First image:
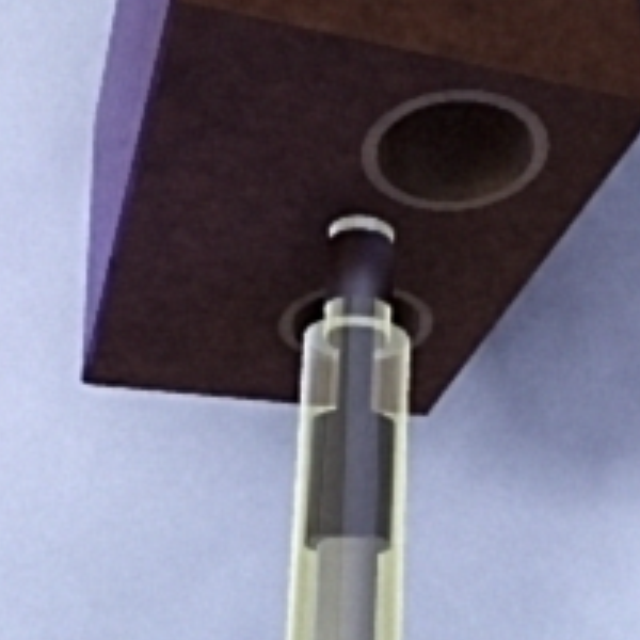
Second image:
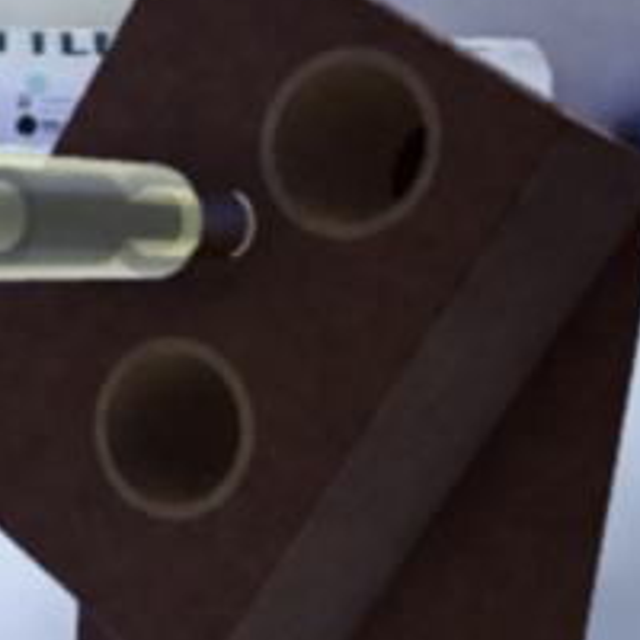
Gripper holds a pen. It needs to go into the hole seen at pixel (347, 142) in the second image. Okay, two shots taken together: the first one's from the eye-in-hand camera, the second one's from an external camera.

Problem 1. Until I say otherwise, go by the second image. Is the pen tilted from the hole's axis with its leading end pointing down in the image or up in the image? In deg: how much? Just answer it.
up, 5°

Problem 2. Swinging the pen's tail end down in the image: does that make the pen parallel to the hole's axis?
no

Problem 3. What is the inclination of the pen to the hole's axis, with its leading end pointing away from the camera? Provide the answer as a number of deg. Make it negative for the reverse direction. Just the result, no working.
-5

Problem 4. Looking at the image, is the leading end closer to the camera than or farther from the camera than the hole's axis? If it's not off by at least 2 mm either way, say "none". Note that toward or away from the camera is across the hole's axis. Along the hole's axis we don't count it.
farther
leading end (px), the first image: (361, 232)
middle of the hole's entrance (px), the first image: (455, 154)
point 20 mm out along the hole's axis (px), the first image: (476, 346)
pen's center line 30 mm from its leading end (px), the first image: (348, 533)
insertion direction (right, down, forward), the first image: [-0.11, -0.90, 0.43]
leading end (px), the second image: (227, 223)
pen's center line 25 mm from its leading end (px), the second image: (50, 217)
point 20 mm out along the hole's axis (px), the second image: (246, 110)
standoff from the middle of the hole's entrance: 1.4 mm
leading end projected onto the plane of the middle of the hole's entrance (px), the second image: (233, 225)
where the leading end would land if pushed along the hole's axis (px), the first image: (360, 220)

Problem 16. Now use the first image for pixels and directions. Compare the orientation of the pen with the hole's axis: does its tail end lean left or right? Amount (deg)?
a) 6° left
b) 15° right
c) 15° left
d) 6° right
a

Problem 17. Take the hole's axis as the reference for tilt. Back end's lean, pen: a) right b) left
b
